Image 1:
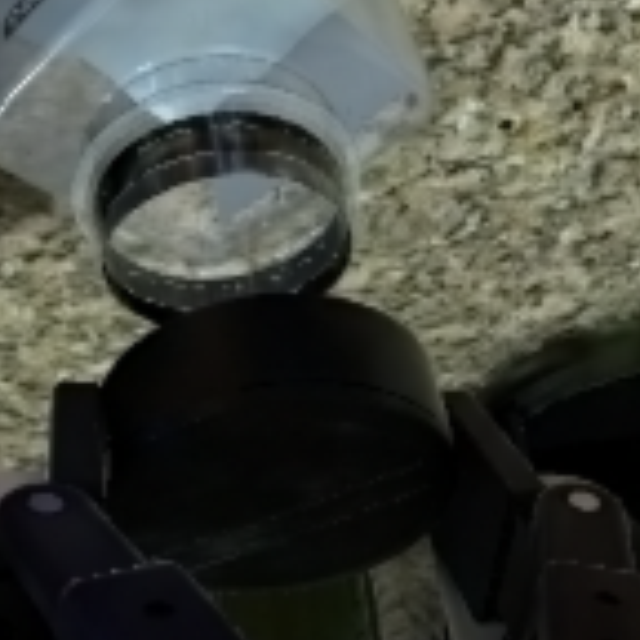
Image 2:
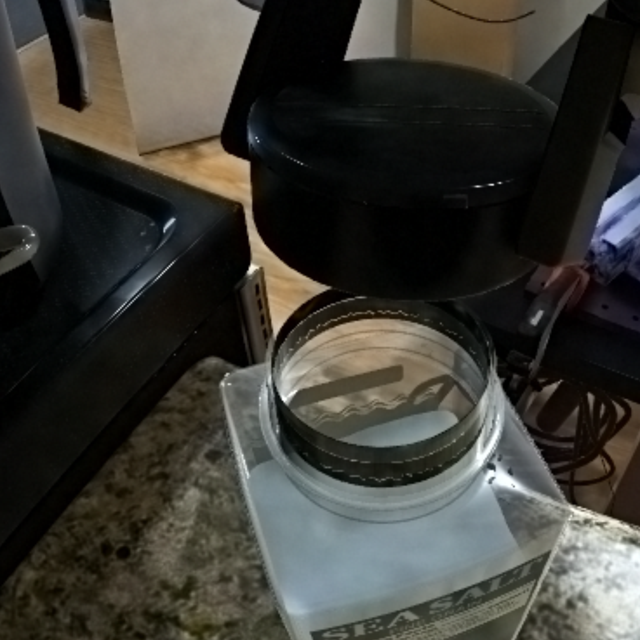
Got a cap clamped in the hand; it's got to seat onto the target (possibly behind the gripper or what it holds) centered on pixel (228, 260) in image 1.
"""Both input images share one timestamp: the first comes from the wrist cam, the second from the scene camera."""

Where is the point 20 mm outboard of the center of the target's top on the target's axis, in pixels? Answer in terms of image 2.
[379, 286]

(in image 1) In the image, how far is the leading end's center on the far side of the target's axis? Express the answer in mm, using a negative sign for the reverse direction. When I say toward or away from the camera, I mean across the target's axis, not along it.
-6.1

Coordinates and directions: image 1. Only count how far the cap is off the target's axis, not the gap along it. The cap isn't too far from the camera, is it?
No, it isn't.

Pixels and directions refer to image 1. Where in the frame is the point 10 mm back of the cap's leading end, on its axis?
[273, 460]

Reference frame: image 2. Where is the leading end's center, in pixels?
[405, 207]

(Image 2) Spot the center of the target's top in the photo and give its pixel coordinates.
[380, 354]

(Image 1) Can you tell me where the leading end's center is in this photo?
[266, 408]

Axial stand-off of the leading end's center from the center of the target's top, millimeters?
35.2 mm

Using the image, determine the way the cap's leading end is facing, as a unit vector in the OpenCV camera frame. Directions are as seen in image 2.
[-0.10, 0.85, 0.52]

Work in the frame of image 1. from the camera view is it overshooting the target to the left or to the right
to the right

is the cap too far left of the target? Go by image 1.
no

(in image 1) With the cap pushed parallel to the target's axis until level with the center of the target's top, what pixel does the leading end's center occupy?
[240, 237]

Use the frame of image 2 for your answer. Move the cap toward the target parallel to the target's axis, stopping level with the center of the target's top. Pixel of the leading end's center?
[402, 337]

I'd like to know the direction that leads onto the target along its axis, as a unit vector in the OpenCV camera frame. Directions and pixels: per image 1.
[-0.04, -0.84, 0.54]

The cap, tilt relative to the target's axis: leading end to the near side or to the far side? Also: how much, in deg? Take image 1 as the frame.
6.8° to the far side

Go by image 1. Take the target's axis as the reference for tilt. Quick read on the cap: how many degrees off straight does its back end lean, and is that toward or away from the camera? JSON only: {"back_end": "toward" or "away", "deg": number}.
{"back_end": "toward", "deg": 6.8}

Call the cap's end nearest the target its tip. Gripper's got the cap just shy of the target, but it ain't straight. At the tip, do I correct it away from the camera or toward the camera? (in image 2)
Away

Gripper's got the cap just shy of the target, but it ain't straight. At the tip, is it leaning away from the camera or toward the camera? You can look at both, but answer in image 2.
Toward
